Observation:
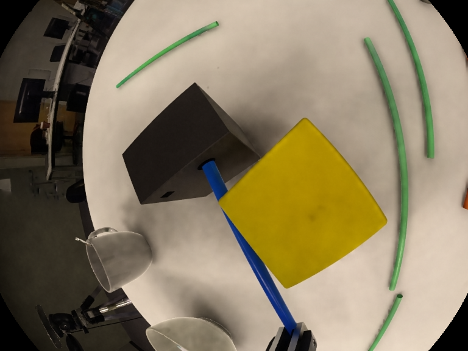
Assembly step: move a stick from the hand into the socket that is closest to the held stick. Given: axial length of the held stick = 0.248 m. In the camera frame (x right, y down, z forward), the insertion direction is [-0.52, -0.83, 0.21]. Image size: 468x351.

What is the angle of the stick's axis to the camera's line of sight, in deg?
75.1

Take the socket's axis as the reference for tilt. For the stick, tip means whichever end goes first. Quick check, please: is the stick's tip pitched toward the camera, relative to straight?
Yes

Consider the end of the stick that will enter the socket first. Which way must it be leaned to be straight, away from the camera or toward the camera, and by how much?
Away from the camera, 4.4°

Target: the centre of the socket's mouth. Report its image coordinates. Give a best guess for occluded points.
(206, 164)

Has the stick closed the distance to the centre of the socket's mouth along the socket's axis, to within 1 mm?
yes

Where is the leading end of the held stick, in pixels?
(207, 164)

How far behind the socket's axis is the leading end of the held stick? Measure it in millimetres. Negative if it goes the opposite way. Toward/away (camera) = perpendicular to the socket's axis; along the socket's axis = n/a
-0.4

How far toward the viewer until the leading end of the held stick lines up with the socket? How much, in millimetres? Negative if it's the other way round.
-0.4

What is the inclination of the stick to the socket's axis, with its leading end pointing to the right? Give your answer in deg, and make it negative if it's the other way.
4.6

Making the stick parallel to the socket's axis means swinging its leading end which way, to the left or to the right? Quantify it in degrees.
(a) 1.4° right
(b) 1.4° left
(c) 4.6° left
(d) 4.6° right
c

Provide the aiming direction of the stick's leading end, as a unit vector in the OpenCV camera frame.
[-0.45, -0.88, 0.14]

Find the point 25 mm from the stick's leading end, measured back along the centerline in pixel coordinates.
(226, 202)

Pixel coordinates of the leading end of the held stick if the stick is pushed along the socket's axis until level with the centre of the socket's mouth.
(207, 163)
